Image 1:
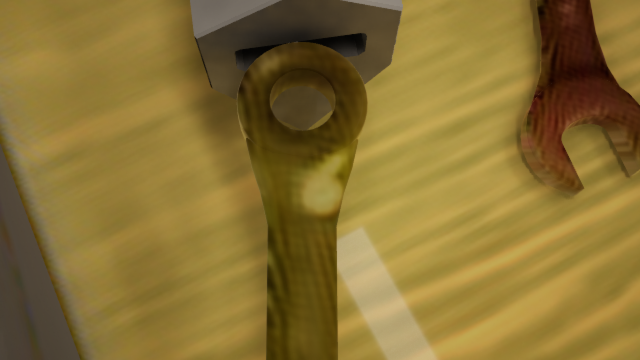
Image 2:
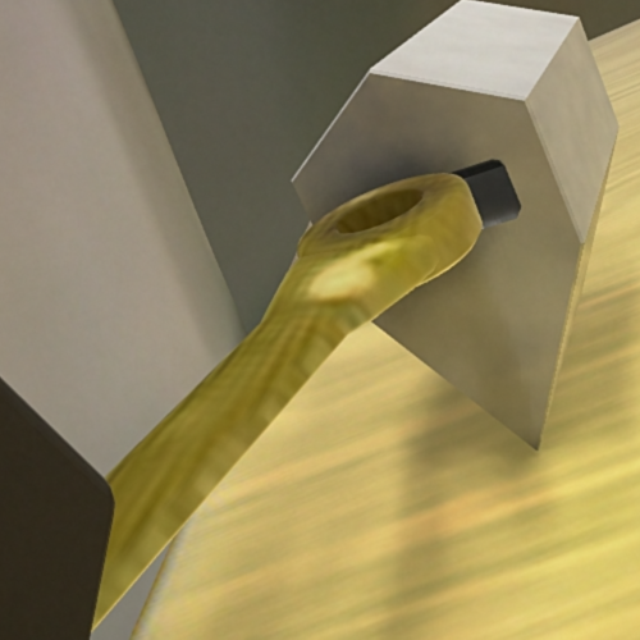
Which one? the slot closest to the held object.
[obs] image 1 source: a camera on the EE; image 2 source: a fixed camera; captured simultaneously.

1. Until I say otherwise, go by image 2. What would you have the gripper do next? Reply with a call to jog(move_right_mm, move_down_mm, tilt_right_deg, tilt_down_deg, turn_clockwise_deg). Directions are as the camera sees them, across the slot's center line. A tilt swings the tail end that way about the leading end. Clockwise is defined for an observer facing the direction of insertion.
jog(0.8, 2.1, 7, -4, -3)
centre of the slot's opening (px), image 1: (301, 52)
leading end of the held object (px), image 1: (301, 48)
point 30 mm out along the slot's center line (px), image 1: (326, 207)
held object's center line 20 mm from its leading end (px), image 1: (302, 152)
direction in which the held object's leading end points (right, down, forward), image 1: [-0.01, -0.96, 0.29]
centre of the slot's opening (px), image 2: (431, 212)
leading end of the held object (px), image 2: (425, 198)
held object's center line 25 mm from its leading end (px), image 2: (339, 290)
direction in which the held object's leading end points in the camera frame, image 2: [0.40, -0.45, 0.80]
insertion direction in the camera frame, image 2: [0.29, -0.40, 0.87]
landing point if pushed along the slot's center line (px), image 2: (425, 197)
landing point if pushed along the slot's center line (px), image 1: (301, 46)
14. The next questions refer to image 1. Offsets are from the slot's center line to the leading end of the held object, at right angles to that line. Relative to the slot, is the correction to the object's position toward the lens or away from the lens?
Away from the lens
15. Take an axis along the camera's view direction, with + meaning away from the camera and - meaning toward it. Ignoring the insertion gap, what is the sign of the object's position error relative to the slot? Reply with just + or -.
-
